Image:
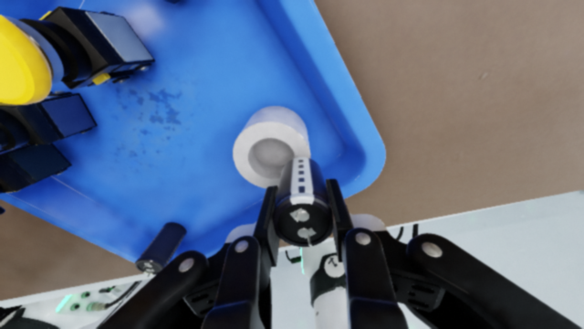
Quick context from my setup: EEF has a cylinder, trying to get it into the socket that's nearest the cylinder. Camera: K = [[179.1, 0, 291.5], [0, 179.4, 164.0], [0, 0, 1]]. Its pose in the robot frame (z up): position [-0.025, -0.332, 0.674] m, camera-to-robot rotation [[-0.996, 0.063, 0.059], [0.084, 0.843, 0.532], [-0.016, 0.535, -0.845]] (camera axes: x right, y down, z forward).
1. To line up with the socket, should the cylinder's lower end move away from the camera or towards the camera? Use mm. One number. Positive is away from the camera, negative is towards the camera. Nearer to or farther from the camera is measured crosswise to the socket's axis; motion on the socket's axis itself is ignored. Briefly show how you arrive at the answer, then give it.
Leading end at (301, 175), socket at (271, 159)
Gap along the axis ≈ 8.3 mm
Pushed straight in, it lands at (301, 169)
Its miss has a component of 7.4 px away from the camera
Scale that way ≈ 1.1 px/mm
Offset = 7.4 / 1.1 = 6.7 mm
Final answer: -6.7

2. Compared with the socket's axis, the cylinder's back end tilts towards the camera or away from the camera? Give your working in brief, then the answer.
If it were straight, the cylinder would be seen about 36° from end-on
It's seen about 26° from end-on
Its back end leans 36 - 26 = 10° towards the camera, so its leading end points away from the camera
Final answer: Towards

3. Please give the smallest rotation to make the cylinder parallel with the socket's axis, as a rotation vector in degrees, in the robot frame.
[-10, 0, 0]

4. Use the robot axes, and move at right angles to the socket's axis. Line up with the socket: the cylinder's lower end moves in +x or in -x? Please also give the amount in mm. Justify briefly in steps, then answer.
Move right ≈ -23.3 mm, along [-0.99, 0.16, 0.00]
Move away from the camera ≈ -6.8 mm, along [0.16, 0.99, 0.00]
x: -23.3 × -0.99 + -6.8 × 0.16 = 22.0 mm
Final answer: +x, 22.0 mm

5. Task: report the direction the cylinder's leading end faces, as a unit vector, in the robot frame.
[-0.01, 0.17, -0.99]

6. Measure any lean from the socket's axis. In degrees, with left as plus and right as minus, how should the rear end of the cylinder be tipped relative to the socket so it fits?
-2°

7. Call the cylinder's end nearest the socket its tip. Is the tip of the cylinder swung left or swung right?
It's swung right.

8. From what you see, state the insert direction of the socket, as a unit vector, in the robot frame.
[0.00, 0.00, -1.00]
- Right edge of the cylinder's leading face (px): (322, 177)
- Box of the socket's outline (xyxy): [248, 138, 295, 178]
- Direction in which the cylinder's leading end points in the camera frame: [0.04, -0.39, 0.92]
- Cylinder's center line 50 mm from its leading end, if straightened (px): (304, 233)
